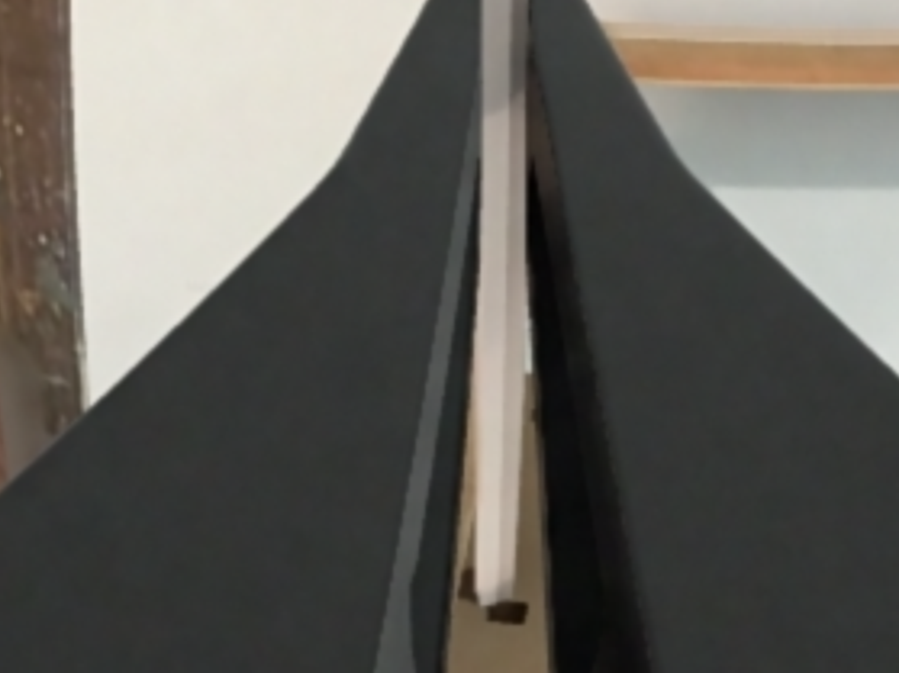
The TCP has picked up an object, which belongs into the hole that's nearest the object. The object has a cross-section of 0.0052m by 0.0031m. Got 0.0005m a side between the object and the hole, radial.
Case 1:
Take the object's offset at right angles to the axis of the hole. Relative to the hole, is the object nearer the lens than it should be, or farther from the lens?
Farther
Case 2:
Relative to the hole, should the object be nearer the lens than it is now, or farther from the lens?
Nearer
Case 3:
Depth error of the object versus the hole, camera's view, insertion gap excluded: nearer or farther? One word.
farther
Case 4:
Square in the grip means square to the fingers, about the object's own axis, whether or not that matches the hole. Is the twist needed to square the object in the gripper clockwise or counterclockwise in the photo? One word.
clockwise
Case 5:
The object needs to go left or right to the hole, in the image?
Right
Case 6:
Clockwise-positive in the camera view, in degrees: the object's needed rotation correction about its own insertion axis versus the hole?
23°
